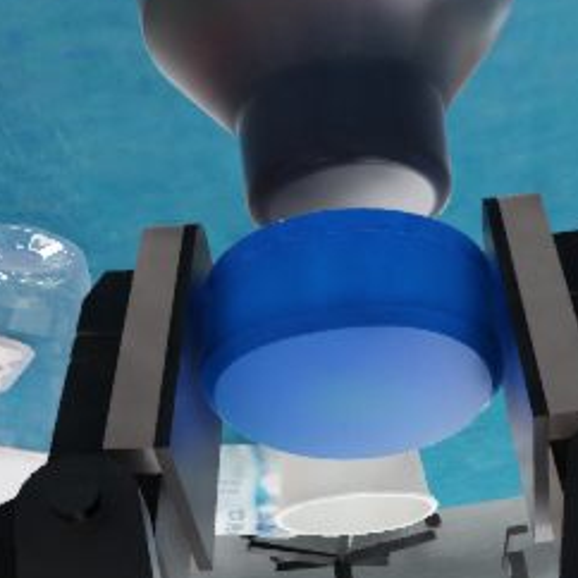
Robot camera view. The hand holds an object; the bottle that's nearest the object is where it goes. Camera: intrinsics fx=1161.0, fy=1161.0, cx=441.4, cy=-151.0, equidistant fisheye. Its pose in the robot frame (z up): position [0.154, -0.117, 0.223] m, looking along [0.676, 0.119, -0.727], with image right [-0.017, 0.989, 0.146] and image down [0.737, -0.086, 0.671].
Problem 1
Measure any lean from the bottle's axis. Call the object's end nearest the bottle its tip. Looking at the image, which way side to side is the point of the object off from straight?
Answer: Right
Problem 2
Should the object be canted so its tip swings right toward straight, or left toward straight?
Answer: Left
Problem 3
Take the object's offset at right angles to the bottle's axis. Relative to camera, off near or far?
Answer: Near
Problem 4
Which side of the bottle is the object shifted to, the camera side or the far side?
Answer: The camera side, 8.6 mm.
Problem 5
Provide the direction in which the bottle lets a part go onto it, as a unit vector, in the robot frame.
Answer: [0.00, 0.00, -1.00]
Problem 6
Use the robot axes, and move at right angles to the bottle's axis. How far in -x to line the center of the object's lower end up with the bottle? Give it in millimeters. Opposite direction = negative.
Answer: -8.6
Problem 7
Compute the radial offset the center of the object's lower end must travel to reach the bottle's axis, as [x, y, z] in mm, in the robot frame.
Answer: [8.6, 1.5, 0.0]
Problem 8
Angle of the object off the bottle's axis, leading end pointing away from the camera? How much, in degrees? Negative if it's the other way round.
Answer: 11
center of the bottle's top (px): [350, 209]
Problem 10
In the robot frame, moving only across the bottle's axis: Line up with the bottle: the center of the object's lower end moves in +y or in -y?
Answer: +y
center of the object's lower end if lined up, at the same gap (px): [364, 321]
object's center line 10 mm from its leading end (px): [354, 362]
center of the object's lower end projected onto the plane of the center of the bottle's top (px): [335, 177]
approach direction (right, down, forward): [-0.15, -0.67, 0.73]
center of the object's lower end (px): [349, 294]
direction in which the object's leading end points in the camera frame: [-0.11, -0.52, 0.85]
